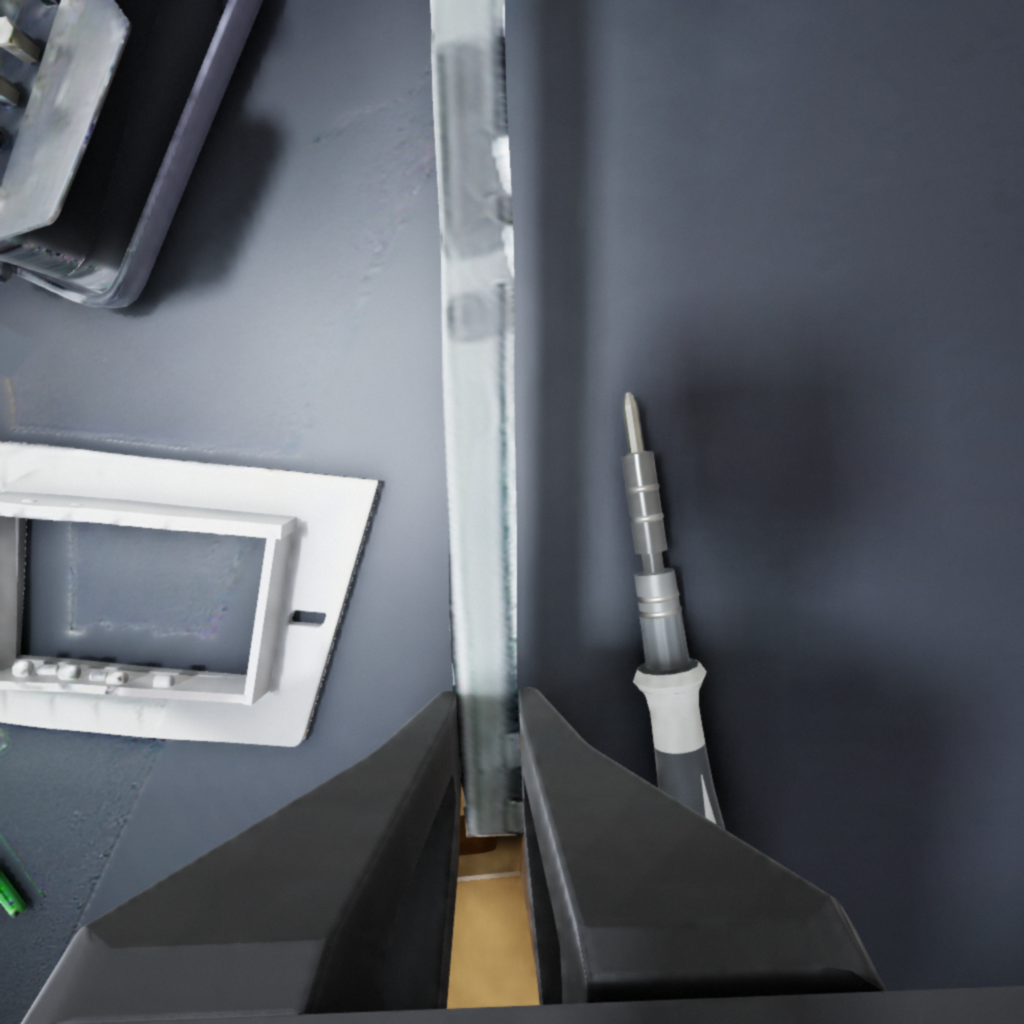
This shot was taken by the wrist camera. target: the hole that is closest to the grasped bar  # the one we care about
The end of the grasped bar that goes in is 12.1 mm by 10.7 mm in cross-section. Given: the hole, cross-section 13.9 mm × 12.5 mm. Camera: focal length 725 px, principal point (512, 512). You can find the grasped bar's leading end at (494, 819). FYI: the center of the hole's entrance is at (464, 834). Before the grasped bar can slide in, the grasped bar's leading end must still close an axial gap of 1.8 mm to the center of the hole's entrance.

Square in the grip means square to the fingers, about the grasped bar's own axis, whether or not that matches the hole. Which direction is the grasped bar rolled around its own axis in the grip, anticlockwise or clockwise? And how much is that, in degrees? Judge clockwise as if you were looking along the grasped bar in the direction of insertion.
2° anticlockwise
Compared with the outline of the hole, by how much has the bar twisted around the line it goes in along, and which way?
Anticlockwise, 6°.
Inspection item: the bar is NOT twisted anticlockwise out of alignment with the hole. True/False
False
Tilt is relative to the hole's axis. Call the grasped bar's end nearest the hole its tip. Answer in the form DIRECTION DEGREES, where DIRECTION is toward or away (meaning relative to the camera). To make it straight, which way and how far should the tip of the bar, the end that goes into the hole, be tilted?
toward 5
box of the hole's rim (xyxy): [423, 811, 502, 859]
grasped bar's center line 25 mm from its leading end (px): (489, 686)
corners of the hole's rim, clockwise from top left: (436, 818), (502, 811), (495, 852), (423, 859)
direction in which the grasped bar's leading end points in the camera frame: [0.03, 0.99, 0.15]
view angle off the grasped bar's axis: 58°
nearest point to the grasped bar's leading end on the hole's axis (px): (463, 824)
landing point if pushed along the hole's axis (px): (496, 829)
